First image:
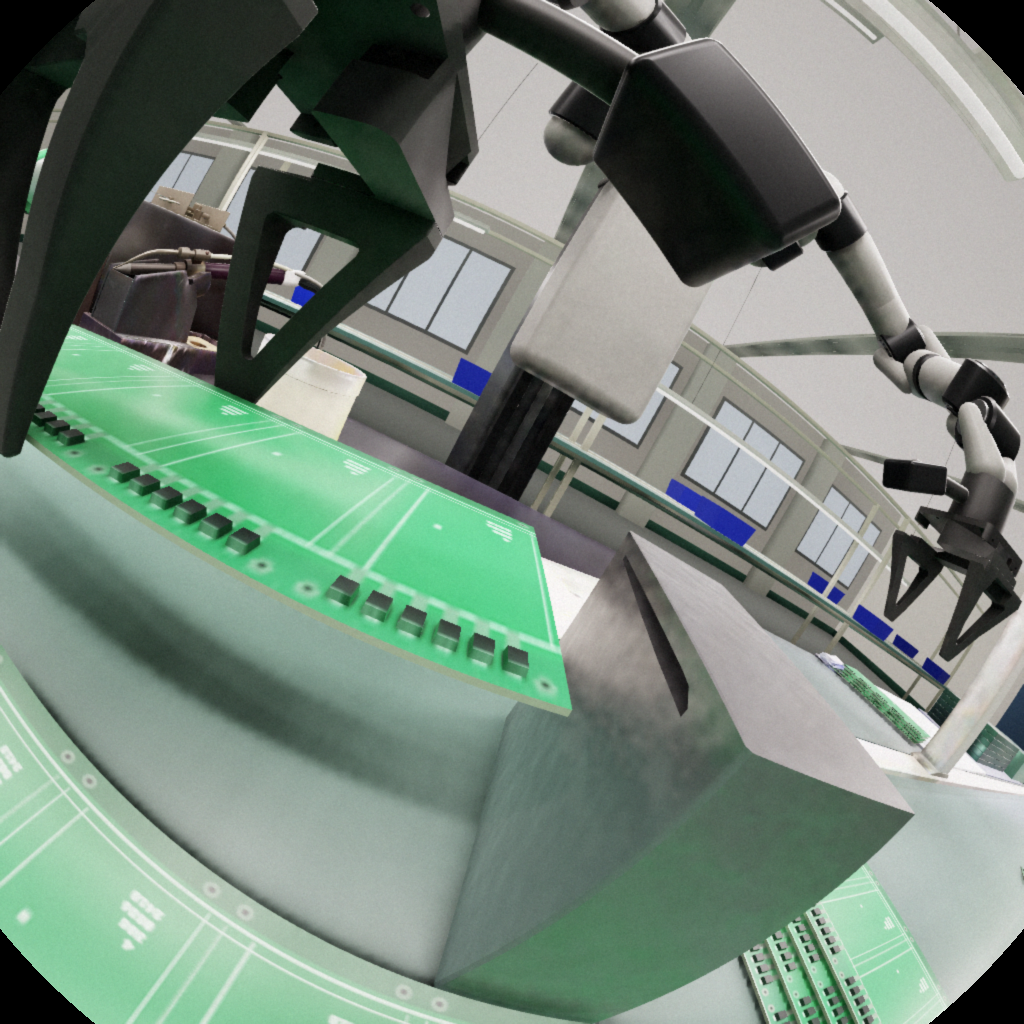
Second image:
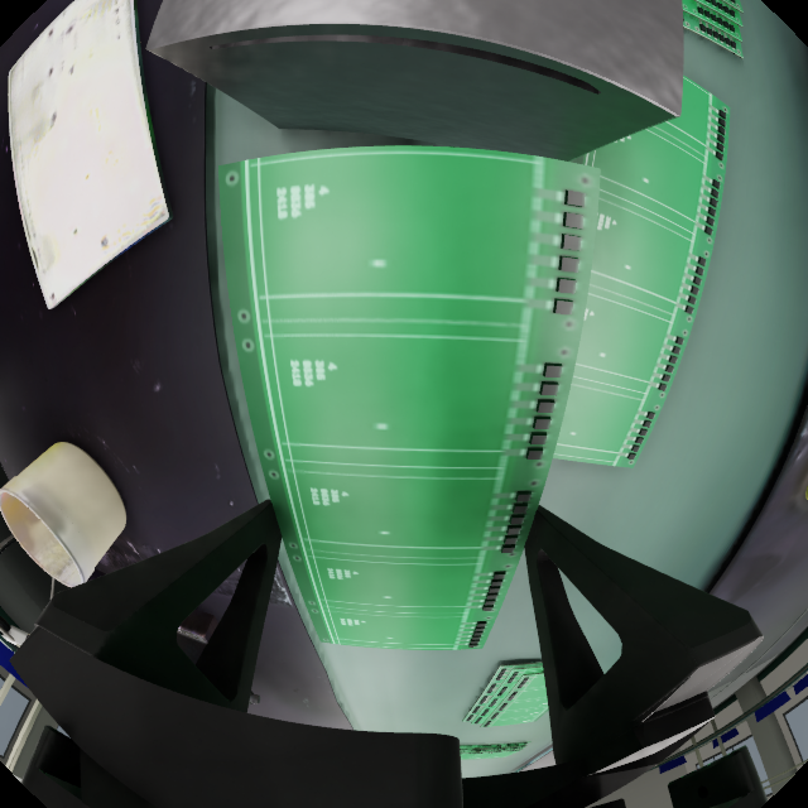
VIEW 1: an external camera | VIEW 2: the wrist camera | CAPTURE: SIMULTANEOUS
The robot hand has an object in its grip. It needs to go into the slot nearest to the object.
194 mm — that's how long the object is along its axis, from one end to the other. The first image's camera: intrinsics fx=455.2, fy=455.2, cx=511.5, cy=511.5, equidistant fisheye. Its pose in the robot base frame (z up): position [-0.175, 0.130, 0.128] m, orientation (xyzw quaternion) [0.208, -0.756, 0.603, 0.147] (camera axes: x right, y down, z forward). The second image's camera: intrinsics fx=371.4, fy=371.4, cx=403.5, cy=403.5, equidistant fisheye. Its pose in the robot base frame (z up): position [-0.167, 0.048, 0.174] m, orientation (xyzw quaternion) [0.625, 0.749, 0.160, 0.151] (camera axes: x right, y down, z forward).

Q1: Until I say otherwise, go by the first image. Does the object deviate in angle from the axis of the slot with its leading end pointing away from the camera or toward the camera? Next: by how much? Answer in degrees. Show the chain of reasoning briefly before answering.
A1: If it were straight, the object would be seen about 84° from end-on
It's seen about 76° from end-on
Its back end leans 84 - 76 = 8° toward the camera, so its leading end points away from the camera
Answer: away, 8 degrees
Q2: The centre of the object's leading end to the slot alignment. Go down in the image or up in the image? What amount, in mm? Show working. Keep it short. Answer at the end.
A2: Leading end at (544, 584), slot at (643, 607)
Gap along the axis ≈ 22.0 mm
Pushed straight in, it lands at (635, 634)
Its miss has a component of 27.8 px down in the image
Scale that way ≈ 4.7 px/mm
Offset = 27.8 / 4.7 = 5.9 mm
Answer: up, 5.9 mm
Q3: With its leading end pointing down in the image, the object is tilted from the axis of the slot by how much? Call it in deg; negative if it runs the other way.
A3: -6
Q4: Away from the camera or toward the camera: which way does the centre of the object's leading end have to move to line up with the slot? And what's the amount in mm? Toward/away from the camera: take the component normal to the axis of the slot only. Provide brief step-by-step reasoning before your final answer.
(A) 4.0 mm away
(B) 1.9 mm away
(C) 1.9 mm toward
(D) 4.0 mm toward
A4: The first image: leading end at (544, 584), slot at (643, 607)
The second image: leading end at (406, 146), slot at (397, 41)
Let g be the gap along the axis, d the offset away from the first image's camera, and s the offset downward in the first image
s ≈ 5.9 mm
In the first image it looks 19.5 mm out along the axis: 0.95 g + 0.32 d - 0.01 s = 19.5
In the second image it looks 6.1 mm across the axis (right is positive): -0.9 d + 0.43 s = 6.1
Solving: g = 21.9 mm, d = -4.0 mm
Answer: A
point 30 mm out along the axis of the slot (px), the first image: (523, 540)
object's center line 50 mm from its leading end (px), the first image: (317, 485)
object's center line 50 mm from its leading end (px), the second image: (403, 376)
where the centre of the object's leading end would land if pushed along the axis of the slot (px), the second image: (425, 55)
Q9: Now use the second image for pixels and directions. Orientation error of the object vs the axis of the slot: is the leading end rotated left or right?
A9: left
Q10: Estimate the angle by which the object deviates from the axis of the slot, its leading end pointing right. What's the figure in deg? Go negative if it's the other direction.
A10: -10
